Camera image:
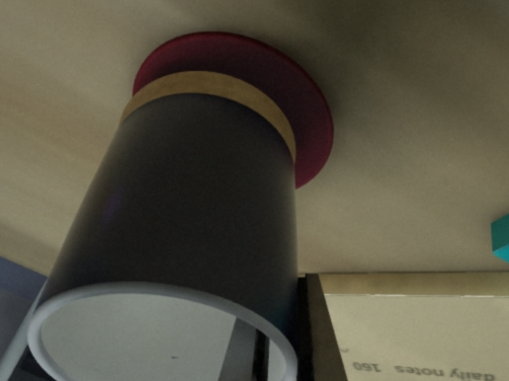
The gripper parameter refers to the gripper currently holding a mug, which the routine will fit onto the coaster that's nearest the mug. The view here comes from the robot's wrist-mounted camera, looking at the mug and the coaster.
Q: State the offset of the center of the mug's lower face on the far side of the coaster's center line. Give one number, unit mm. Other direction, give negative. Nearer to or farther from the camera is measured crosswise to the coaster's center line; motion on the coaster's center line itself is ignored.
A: 5.8
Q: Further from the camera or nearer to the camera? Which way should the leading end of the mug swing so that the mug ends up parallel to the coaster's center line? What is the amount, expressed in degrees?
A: Nearer, 10 degrees
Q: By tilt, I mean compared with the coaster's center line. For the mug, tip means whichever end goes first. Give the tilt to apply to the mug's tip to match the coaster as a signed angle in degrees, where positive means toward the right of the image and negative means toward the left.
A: +7°
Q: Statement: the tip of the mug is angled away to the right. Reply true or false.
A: false
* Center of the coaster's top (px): (229, 129)
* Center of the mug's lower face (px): (206, 151)
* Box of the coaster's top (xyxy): [132, 35, 333, 197]
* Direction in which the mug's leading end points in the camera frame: [0.08, -0.72, 0.69]
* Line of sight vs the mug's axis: 39 degrees
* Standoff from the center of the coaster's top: 11.9 mm
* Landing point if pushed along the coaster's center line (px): (214, 133)
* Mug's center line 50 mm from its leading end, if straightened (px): (168, 243)
